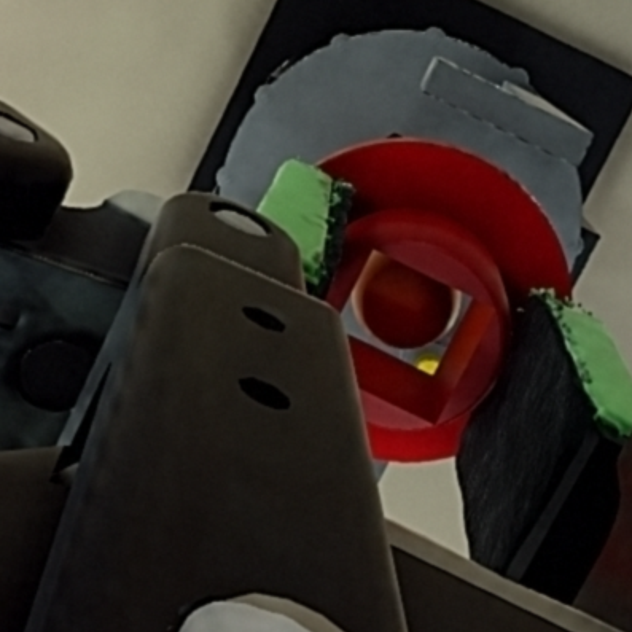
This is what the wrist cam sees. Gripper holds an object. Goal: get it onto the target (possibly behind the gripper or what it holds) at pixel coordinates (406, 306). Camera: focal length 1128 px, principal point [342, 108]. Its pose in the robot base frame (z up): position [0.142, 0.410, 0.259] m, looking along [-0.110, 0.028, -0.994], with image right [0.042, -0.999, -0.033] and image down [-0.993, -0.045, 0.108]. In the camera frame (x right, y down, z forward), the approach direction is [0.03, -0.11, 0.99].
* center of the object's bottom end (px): [405, 296]
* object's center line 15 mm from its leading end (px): [404, 335]
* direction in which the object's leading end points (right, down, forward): [0.06, -0.12, 0.99]
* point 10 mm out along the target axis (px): [408, 330]
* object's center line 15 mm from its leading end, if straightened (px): [408, 333]
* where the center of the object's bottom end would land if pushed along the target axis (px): [405, 294]
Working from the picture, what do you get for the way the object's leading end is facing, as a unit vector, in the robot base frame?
[0.02, -0.03, -1.00]
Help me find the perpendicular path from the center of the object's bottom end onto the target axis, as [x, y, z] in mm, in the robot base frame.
[-1.5, -0.2, 0.0]
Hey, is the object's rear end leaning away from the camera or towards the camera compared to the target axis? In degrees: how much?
away, 1°
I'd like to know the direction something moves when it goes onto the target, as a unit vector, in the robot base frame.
[0.00, 0.00, -1.00]
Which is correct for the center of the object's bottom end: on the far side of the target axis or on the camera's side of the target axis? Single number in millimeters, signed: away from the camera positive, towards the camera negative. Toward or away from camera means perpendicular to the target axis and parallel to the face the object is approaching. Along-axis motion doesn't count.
-1.5
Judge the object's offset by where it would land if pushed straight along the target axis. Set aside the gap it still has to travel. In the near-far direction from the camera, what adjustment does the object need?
Move it farther from the camera.
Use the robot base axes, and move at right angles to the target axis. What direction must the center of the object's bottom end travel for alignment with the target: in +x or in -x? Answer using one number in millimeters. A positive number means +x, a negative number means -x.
-1.5
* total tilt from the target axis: 2°
